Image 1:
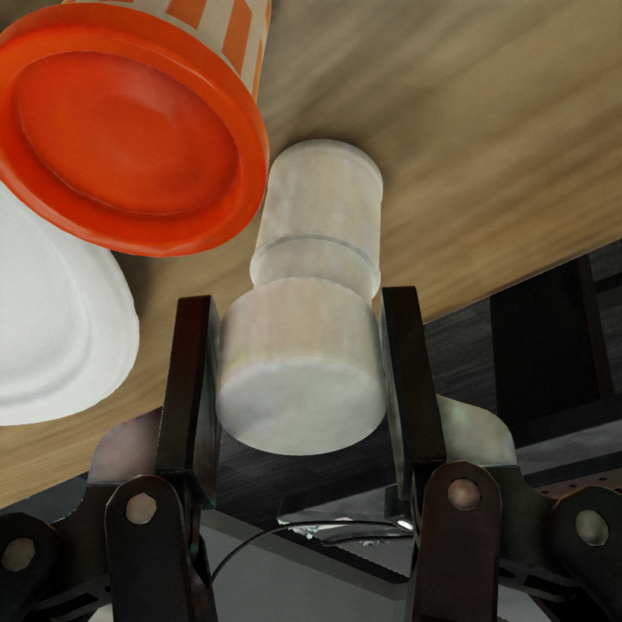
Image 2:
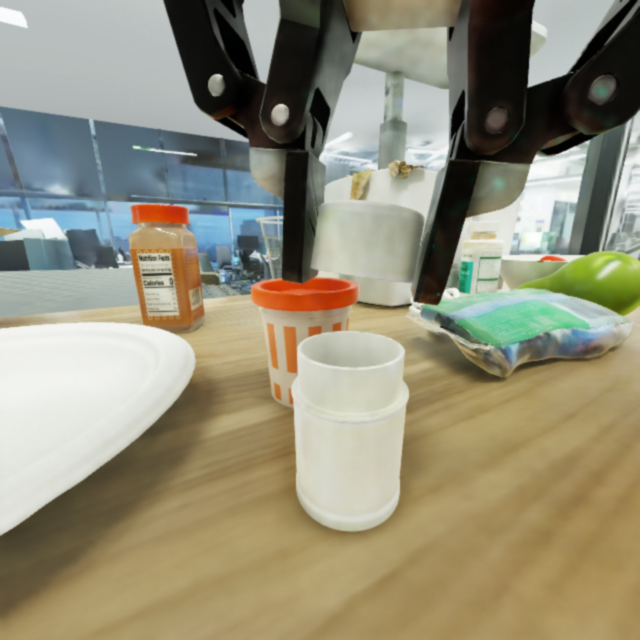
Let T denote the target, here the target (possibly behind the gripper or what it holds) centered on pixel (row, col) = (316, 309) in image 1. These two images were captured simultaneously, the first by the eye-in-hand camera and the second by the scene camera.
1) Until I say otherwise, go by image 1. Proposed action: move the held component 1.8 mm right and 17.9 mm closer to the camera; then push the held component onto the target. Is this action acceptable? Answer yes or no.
No. That move goes the wrong way. Tilt the held component's tail end 7.0° left and 6.3° farther from the camera, pivoting on its leading end. Shift the held component 1.8 mm right and 17.9 mm farther from the camera. Then guide it straight on.
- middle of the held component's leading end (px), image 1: x=299, y=333
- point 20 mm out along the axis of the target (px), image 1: x=300, y=387
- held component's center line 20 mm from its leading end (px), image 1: x=301, y=415
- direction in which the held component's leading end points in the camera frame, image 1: [-0.03, -0.74, 0.67]
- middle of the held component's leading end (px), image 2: x=360, y=275
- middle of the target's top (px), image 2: x=349, y=346
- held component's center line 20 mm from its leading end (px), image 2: x=371, y=210
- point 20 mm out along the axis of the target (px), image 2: x=350, y=274
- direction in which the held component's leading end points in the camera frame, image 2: [-0.14, 0.97, 0.20]
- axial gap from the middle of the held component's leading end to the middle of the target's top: 17.8 mm
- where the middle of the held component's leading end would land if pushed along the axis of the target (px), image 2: x=359, y=328
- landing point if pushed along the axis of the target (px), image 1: x=308, y=268
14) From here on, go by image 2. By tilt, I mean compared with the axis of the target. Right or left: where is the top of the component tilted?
right
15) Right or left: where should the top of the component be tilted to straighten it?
left
